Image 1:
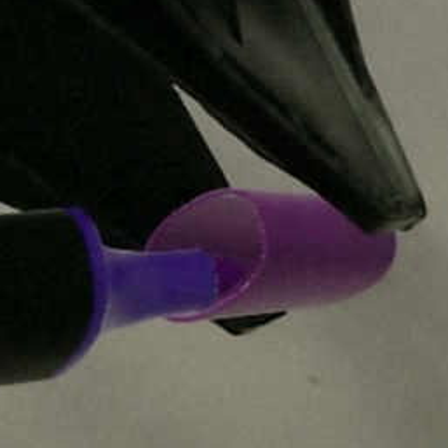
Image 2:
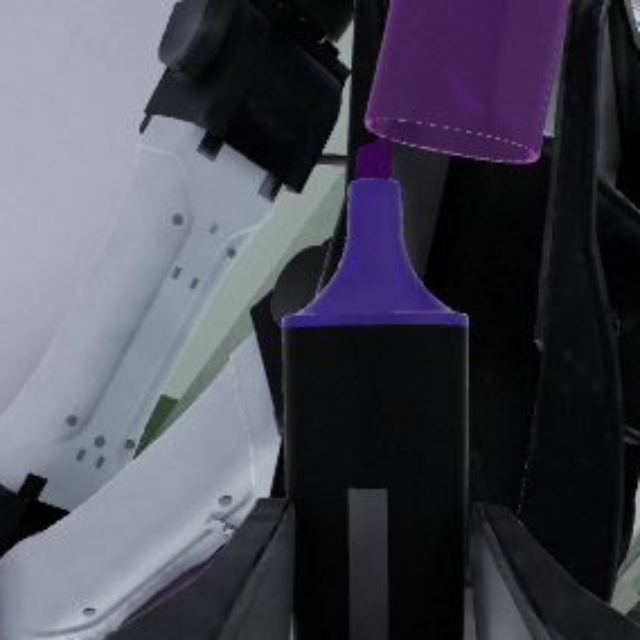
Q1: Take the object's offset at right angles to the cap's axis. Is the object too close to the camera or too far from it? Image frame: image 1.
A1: Too close
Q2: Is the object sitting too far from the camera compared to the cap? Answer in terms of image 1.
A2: No
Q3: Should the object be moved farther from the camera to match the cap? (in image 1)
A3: Yes
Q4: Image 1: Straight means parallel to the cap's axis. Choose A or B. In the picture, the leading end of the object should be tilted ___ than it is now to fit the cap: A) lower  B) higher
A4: A
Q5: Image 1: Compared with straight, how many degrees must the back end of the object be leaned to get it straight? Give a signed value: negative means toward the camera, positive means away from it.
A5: -11.6°
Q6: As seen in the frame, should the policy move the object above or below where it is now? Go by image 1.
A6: Above
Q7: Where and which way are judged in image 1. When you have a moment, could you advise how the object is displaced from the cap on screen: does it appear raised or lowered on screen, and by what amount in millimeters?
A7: Lowered, 2.7 mm
